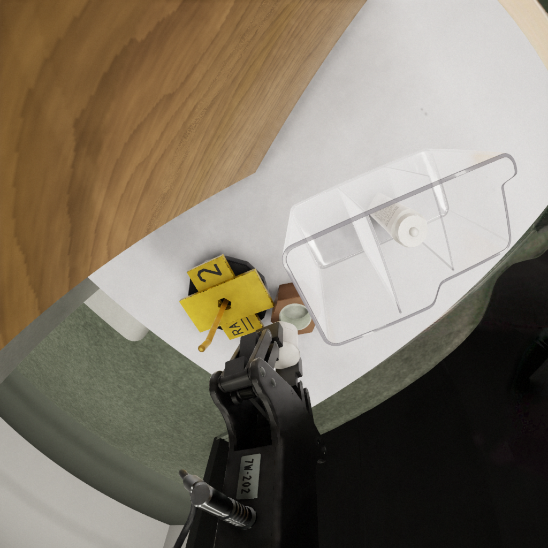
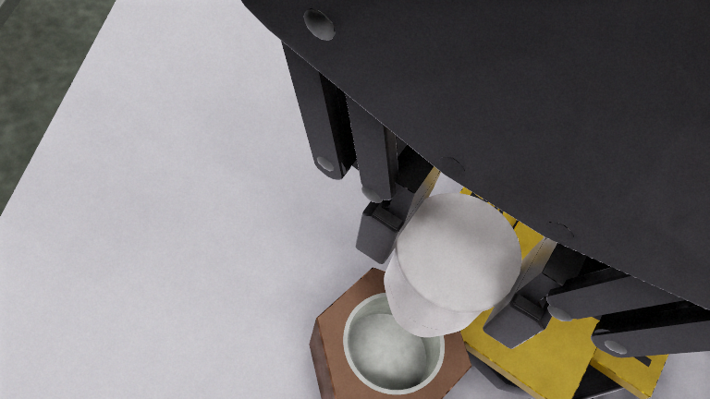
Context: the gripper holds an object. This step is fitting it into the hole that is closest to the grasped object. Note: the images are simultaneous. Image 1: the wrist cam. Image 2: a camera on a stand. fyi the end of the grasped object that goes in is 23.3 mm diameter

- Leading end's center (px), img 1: (282, 333)
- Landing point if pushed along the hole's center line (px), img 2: (416, 310)
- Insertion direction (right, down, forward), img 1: [0.08, -0.42, 0.90]
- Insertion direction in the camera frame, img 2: [-0.13, 0.46, 0.88]
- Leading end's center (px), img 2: (431, 290)
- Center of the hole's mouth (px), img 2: (394, 341)

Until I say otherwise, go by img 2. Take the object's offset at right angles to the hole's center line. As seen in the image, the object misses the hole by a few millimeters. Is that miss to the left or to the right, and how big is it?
To the right, 6 mm

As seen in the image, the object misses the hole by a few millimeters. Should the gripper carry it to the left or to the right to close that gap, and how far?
To the left, 6 mm
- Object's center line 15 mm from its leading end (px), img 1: (281, 345)
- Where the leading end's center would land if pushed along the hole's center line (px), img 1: (283, 321)
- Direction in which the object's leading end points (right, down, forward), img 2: [-0.11, 0.45, 0.89]
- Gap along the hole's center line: 16 mm
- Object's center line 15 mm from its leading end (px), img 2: (446, 268)

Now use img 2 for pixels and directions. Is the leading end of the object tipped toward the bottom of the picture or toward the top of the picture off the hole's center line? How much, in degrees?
1° up
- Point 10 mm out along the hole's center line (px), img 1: (295, 324)
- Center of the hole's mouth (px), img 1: (295, 317)
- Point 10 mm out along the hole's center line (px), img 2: (402, 330)

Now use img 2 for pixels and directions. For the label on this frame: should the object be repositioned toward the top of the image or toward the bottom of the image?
Bottom

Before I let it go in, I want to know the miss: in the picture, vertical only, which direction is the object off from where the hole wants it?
Up

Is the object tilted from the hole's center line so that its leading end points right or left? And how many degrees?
1° right

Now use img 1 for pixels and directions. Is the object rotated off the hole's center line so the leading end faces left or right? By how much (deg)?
1° left

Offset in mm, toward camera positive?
-4 mm

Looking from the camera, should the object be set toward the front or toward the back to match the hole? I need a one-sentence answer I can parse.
It should be set toward the front.
